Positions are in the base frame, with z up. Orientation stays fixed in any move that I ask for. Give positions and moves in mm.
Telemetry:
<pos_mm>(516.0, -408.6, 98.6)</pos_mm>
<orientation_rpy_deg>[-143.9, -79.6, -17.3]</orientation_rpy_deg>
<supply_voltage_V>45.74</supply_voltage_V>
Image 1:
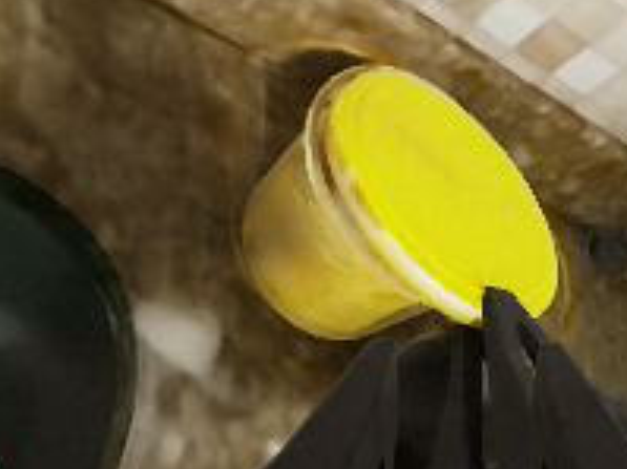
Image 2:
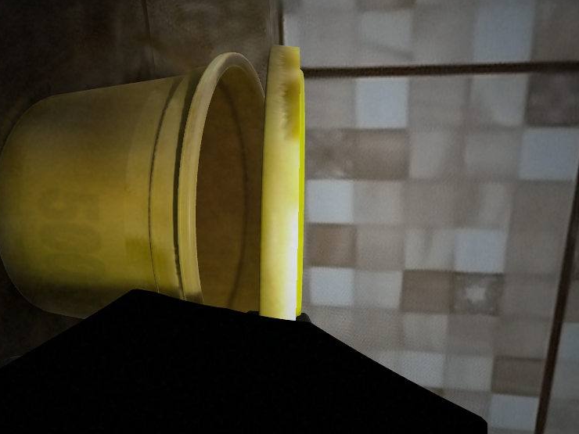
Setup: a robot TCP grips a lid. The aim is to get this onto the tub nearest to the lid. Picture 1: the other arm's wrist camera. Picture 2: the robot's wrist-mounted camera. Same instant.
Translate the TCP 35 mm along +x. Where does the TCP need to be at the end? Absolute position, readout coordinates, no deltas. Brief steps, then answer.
Now at (516.0, -408.6, 98.6)
Move by (35.0, 0.0, 0.0)
x: 516.0 + 35.0 = 551.0
y: -408.6 + 0.0 = -408.6
z: 98.6 + 0.0 = 98.6
=> (551.0, -408.6, 98.6)
